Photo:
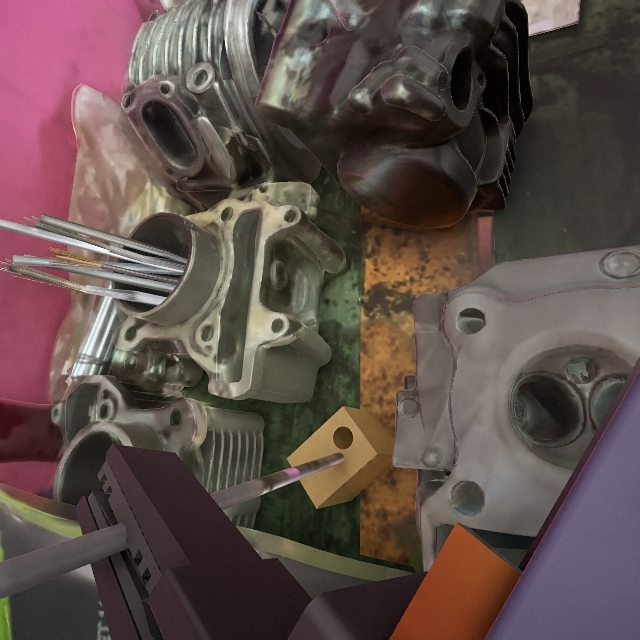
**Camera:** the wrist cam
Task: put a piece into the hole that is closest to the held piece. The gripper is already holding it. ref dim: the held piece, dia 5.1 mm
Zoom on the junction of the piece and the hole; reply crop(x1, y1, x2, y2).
crop(280, 400, 380, 500)
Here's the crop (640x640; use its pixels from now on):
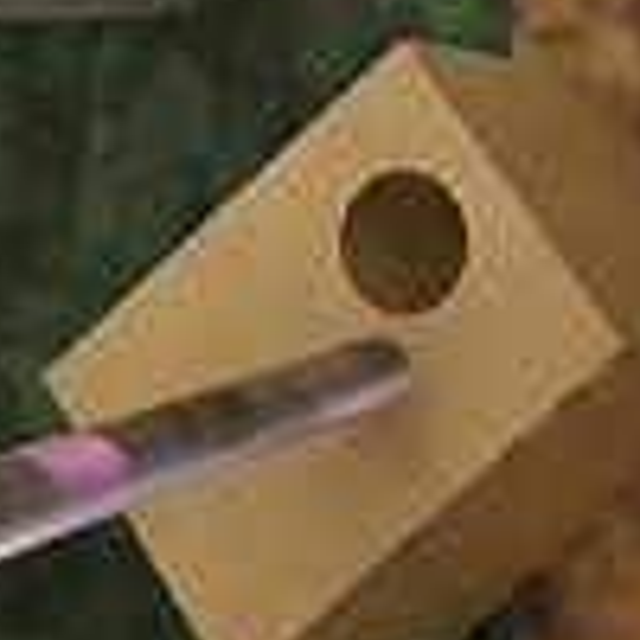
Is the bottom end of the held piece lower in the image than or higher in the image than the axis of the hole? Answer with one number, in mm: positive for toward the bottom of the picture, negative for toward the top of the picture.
9.3
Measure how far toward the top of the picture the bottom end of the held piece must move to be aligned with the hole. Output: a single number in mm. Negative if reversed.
9.3
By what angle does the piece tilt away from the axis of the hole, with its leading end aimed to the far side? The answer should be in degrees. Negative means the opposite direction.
8
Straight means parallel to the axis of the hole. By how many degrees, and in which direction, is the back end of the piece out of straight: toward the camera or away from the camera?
8°, toward the camera
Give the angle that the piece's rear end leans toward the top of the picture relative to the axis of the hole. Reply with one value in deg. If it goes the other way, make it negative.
-5
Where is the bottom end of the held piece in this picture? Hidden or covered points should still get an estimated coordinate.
[384, 368]
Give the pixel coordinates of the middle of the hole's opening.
[403, 242]
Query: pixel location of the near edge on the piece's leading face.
[416, 368]
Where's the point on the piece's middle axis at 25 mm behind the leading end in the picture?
[274, 407]
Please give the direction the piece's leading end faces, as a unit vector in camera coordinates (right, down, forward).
[0.34, 0.19, 0.92]
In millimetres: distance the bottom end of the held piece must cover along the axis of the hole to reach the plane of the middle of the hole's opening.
2.2 mm
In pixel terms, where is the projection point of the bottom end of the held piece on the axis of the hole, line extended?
[391, 241]
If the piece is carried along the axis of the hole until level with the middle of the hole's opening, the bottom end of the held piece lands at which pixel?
[396, 367]
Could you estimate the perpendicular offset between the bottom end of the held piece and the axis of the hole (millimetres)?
9.3 mm
